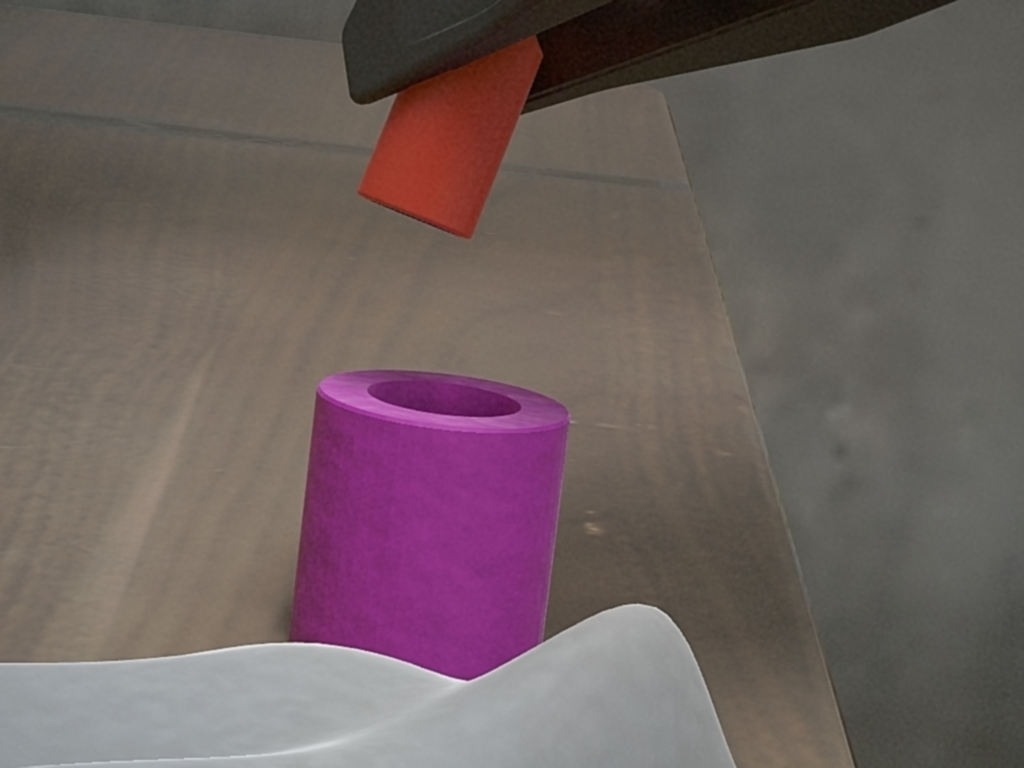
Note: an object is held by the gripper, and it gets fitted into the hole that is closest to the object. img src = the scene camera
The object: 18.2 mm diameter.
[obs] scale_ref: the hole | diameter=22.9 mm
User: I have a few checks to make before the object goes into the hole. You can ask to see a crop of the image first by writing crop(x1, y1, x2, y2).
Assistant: crop(40, 10, 630, 600)
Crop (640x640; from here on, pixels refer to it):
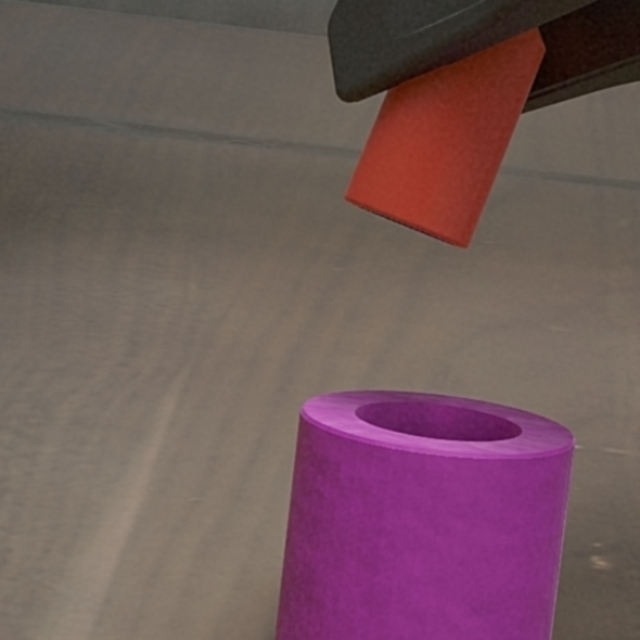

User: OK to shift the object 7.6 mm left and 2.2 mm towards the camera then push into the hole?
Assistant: No. That move goes the wrong way. Swing the object's top 15 degrees left and 10 degrees towards the camera, pivoting on its bottom. Move the object 7.6 mm right and 2.2 mm towards the camera. Then slide it straight in.

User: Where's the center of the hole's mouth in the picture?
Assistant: [438, 421]

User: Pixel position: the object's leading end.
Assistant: [404, 225]

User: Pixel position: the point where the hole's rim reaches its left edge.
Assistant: [354, 411]

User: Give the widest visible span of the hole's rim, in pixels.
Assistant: 169 px

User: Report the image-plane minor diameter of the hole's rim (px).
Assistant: 34 px

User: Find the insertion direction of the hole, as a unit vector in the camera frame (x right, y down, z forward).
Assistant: [-0.12, 0.97, 0.20]

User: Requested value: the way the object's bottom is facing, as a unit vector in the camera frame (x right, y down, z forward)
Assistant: [-0.38, 0.93, 0.02]

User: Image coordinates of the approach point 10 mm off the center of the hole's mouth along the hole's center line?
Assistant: [447, 349]

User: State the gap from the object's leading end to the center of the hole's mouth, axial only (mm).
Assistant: 25.8 mm

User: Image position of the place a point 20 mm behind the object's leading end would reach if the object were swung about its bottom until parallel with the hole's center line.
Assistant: [421, 78]

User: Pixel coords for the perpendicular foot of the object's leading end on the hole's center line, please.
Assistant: [460, 234]

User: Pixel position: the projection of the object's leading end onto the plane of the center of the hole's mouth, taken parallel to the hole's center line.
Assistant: [383, 411]
